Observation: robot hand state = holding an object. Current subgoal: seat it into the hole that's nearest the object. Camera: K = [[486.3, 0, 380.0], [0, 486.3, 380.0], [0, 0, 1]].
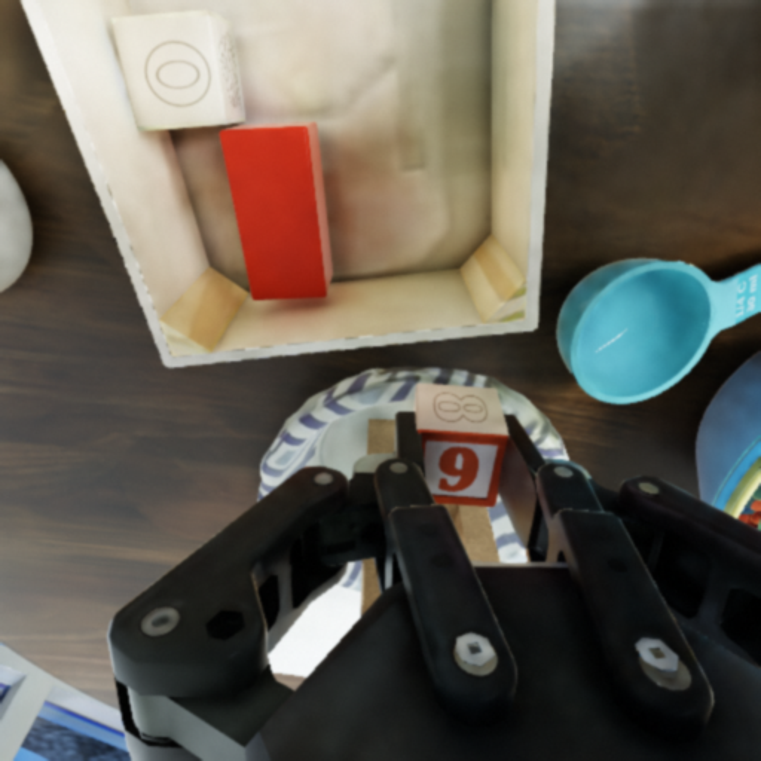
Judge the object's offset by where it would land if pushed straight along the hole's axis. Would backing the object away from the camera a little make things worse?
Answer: No
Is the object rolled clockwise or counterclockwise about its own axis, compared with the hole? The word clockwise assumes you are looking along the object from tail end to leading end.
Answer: Clockwise
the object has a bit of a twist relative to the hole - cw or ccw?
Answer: cw
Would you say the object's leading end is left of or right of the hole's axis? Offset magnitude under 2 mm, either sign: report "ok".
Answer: Right
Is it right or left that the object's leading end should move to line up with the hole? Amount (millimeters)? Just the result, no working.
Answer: Left, 5.1 mm
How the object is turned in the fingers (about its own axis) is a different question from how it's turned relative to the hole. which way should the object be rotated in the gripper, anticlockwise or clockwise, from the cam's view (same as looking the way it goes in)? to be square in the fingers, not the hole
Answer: anticlockwise
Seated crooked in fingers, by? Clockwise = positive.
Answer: +3°
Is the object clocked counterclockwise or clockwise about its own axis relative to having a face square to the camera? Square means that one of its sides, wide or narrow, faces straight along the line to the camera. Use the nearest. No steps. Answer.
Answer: Counterclockwise
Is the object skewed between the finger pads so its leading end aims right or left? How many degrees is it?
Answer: Left, 1 degree
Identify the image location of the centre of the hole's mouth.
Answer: [426, 531]
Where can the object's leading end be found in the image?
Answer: [449, 474]
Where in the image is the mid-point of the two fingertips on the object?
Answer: [451, 440]
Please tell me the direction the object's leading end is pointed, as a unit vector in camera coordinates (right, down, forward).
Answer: [-0.04, 0.86, 0.51]
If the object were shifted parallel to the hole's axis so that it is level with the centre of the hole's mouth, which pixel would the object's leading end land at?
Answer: [438, 538]
